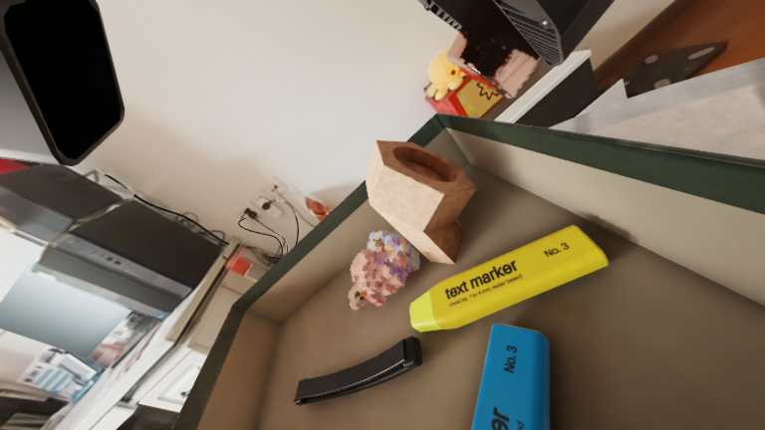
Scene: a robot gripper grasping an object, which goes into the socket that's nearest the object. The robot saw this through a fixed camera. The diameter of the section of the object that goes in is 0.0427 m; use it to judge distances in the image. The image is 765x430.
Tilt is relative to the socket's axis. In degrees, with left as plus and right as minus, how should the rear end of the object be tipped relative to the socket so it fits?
+8°
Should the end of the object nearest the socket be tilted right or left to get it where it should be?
right
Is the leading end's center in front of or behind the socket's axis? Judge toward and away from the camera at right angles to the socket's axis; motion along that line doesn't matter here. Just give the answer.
Behind
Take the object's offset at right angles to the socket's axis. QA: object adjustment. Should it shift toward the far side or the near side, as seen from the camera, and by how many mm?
Near side, 3.3 mm
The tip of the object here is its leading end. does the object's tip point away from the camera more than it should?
no
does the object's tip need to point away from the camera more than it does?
yes
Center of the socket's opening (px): (425, 162)
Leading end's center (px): (478, 78)
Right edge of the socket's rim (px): (457, 177)
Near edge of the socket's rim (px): (418, 174)
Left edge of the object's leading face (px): (445, 57)
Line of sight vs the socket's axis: 72°
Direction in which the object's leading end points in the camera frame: [-0.46, 0.72, 0.52]
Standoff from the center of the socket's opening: 53.2 mm
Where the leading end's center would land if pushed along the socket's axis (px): (434, 165)
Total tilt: 9°
